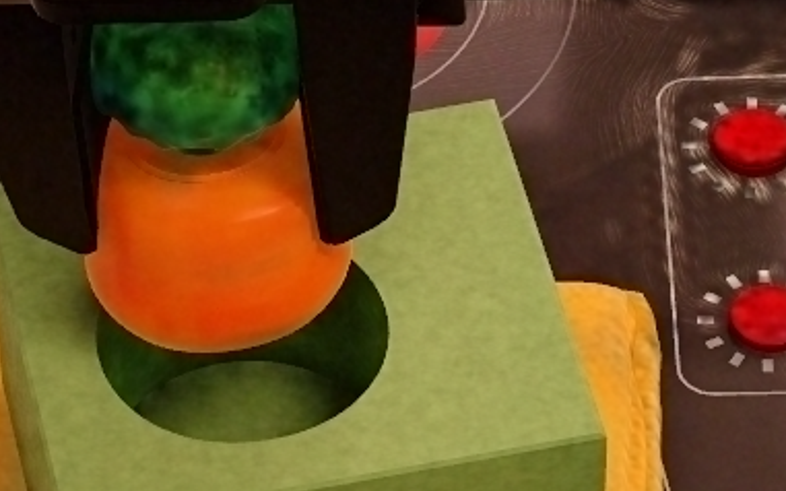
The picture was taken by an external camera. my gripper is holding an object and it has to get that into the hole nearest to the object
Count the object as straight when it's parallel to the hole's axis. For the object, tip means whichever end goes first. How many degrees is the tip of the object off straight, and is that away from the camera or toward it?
10°, toward the camera
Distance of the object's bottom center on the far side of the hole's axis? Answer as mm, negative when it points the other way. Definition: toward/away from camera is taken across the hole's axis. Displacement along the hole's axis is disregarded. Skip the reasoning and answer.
6.6
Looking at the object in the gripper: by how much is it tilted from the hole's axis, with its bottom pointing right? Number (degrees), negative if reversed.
3
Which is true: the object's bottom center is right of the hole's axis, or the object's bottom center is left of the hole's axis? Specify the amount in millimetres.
Left, 2.3 mm
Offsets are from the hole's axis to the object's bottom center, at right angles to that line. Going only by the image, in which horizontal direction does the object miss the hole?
Leftward
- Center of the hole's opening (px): (241, 332)
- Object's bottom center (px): (222, 282)
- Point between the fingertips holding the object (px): (214, 204)
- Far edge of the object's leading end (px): (220, 208)
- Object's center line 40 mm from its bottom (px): (194, 44)
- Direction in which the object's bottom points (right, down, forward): [0.10, 0.79, 0.60]
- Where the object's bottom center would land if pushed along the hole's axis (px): (223, 297)
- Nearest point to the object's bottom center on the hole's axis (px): (241, 316)
